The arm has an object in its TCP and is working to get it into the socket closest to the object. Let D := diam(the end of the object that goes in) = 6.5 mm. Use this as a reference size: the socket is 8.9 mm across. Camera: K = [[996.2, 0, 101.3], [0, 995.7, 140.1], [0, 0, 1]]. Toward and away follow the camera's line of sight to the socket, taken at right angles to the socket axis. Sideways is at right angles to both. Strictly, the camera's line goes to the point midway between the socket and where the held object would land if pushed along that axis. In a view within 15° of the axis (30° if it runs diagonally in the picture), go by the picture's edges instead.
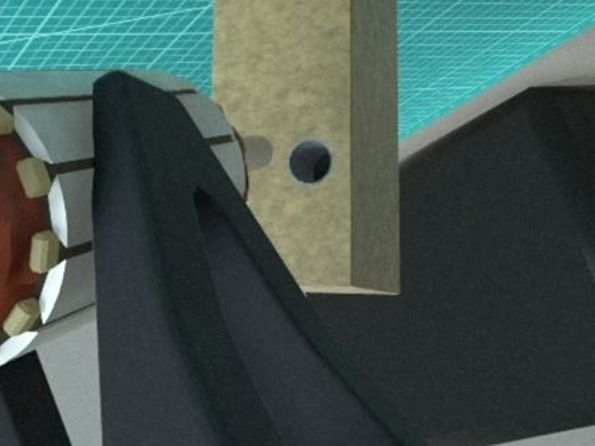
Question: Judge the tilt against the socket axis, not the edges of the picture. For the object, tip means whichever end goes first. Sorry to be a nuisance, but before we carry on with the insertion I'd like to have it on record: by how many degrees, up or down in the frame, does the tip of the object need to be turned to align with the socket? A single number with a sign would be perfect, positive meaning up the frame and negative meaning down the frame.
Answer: -12°
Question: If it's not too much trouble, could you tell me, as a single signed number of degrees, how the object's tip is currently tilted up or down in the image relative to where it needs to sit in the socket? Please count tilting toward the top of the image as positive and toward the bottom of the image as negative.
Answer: +12°
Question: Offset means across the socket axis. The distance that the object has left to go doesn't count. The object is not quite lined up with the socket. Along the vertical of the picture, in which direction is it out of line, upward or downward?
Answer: Downward
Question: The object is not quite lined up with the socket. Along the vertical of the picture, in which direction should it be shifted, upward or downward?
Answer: Upward
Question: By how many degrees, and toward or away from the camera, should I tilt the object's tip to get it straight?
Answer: 8 degrees, toward the camera.
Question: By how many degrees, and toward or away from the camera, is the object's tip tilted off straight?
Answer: 8 degrees, away from the camera.
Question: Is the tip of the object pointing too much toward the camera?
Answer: No
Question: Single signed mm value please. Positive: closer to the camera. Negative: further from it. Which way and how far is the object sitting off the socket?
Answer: -1.2
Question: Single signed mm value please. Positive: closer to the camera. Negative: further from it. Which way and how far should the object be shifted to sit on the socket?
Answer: 1.2
